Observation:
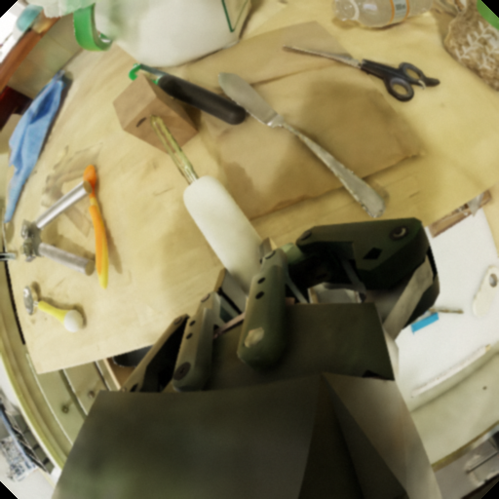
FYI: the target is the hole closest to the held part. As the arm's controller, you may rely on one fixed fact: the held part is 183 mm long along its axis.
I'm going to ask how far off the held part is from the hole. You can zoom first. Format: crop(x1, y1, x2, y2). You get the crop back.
crop(110, 70, 210, 170)
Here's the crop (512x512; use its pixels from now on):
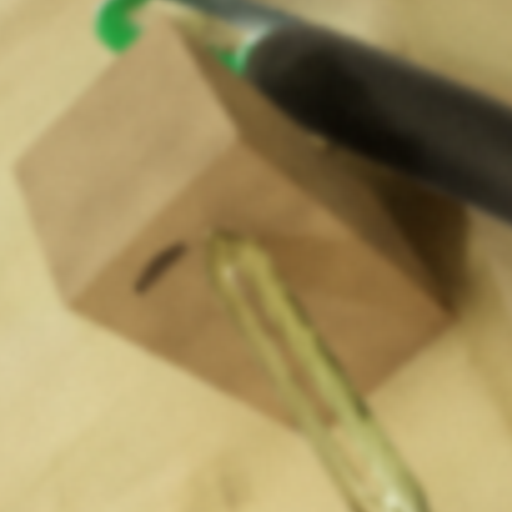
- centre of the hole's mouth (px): (158, 265)
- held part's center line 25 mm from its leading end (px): (282, 343)
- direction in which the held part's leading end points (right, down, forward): [-0.56, -0.83, -0.05]
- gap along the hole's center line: 4 mm
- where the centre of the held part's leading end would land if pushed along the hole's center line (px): (202, 219)

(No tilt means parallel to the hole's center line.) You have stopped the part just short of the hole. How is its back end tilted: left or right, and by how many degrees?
Right, 4°

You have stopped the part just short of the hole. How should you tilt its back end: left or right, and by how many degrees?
Left, 4°

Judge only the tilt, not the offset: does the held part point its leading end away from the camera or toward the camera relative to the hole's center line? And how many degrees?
toward, 11°

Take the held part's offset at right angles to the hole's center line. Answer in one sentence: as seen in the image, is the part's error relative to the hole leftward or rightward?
Its error is rightward.

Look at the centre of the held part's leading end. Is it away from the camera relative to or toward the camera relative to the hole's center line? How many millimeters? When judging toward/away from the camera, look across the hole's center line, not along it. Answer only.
toward, 4 mm

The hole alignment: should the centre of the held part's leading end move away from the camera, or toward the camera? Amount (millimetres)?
away, 4 mm
